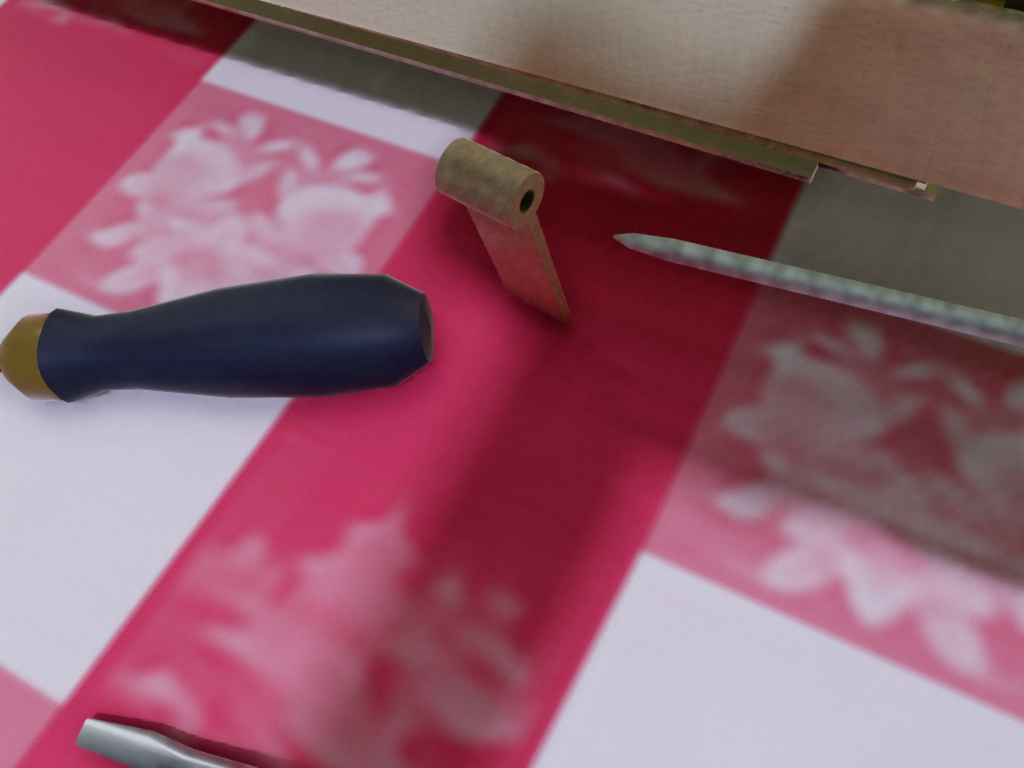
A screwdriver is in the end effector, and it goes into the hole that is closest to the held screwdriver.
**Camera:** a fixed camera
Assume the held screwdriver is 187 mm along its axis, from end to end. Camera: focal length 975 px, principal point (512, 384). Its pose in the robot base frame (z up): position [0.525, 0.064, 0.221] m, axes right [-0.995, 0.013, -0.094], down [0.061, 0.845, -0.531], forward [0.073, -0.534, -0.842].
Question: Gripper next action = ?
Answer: Swing the screwdriver's rear end 11.5 degrees toward the bottom of the picture, pivoting on its leading end. Move the screwdriver 1.2 mm toward the bottom of the picture and 1.2 mm to the far side. Then guide it straight in.

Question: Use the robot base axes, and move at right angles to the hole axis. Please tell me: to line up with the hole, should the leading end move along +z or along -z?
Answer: -z

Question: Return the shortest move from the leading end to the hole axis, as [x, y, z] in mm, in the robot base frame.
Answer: [0.2, 0.2, -1.7]

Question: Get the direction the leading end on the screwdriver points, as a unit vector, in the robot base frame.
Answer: [0.89, -0.45, -0.10]

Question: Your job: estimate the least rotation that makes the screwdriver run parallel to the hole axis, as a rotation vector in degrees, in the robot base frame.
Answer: [-4, -5, -10]

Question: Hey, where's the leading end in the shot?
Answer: (613, 236)

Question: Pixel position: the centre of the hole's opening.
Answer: (526, 201)

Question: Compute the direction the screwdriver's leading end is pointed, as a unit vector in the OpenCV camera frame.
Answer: [-0.88, -0.28, 0.39]

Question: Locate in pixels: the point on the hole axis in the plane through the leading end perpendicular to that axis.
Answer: (613, 242)

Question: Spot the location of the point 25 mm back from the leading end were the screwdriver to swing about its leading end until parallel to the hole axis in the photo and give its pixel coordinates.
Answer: (724, 289)

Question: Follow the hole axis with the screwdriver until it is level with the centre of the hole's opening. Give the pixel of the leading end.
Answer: (527, 194)

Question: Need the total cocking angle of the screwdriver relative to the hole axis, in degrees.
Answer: 11.5
